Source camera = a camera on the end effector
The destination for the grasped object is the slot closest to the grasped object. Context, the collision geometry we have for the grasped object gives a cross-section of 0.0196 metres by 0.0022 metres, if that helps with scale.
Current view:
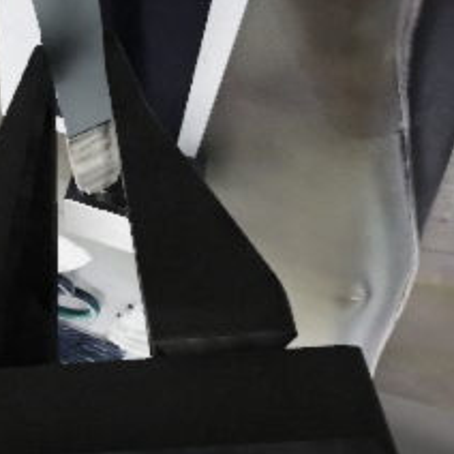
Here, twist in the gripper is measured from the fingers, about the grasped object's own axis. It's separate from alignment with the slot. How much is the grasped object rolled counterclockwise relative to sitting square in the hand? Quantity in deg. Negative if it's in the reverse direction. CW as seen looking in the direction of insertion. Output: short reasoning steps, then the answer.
Across its leading end, its midline runs from [88, 193] to [116, 180]
Square in the fingers, that would run from [87, 188] to [117, 185]
So it's rolled about 21° counterclockwise
Final answer: 21

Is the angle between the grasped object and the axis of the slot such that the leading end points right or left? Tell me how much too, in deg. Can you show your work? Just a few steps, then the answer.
Leading end at [102, 186]
50 mm back along its center line: [88, 117]
If it were straight, that would be at [106, 116]
The difference has a component of 17.5 px left
At about 3.07 px/mm, that's 17.5 / 3.07 = 5.7 mm
Its tail end leans asin(5.7 / 50) = 7° that way, so its leading end points right
Final answer: right, 7°

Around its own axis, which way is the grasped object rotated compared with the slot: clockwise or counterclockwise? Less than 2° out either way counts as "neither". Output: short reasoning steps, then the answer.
Across its leading end, its midline runs from [88, 193] to [116, 180]
Matched to the slot, that would run from [88, 183] to [117, 190]
So it's rolled about 40° counterclockwise
Final answer: counterclockwise
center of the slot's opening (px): [106, 197]
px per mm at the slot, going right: 2.5
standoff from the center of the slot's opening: 9.1 mm
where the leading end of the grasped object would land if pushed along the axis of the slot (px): [102, 197]
